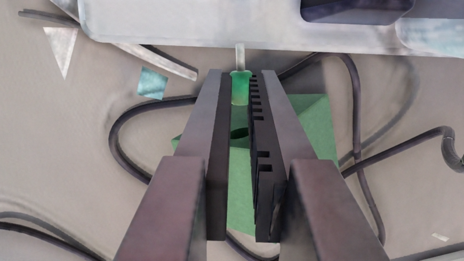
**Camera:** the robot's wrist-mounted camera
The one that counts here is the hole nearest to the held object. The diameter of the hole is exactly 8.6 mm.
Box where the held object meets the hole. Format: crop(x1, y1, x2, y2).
crop(180, 30, 320, 170)
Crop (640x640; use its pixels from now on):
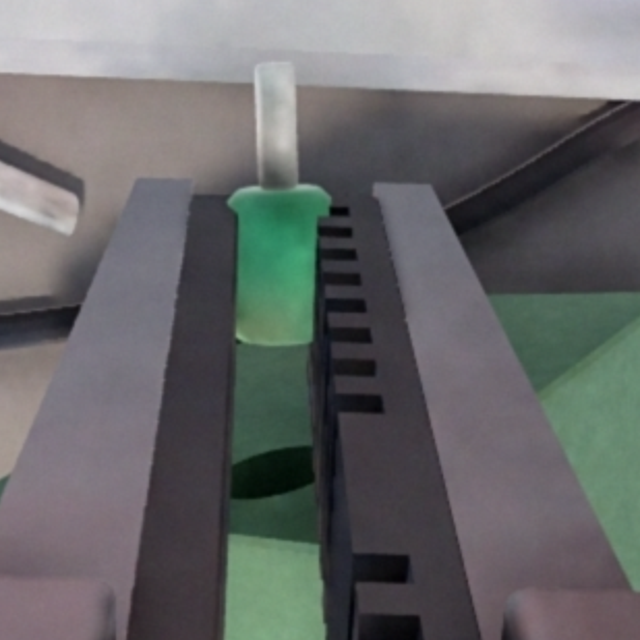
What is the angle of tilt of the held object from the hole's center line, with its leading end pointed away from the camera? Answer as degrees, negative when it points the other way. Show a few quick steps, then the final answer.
If it were straight, the held object would be seen about 74° from end-on
It's seen about 78° from end-on
Its rear end leans 78 - 74 = 4° further from the camera, so its leading end points nearer to the camera
Answer: -4
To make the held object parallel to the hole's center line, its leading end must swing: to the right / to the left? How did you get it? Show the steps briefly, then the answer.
Leading end at [283, 335]
10 mm back along its center line: [278, 174]
If it were straight, that would be at [246, 180]
The difference has a component of 32.8 px to the right
At about 16.45 px/mm, that's 32.8 / 16.45 = 2.0 mm
Its rear end leans asin(2.0 / 10) = 12° that way, so its leading end points to the left
Answer: right
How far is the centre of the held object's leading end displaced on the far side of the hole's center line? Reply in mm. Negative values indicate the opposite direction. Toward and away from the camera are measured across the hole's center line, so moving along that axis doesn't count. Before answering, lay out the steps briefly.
Leading end at [283, 335], hole at [275, 471]
Gap along the axis ≈ 10.0 mm
Pushed straight in, it lands at [317, 479]
Its miss has a component of 17.6 px nearer to the camera
Scale that way ≈ 5.37 px/mm
Offset = 17.6 / 5.37 = 3.3 mm
Answer: -3.3
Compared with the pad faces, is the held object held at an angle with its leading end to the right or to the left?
right
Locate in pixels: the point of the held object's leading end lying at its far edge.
[279, 324]
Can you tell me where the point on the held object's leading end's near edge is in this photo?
[287, 347]
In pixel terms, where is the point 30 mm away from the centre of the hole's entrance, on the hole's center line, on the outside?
[163, 21]
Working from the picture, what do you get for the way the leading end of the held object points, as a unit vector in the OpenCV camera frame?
[0.04, 0.96, 0.29]
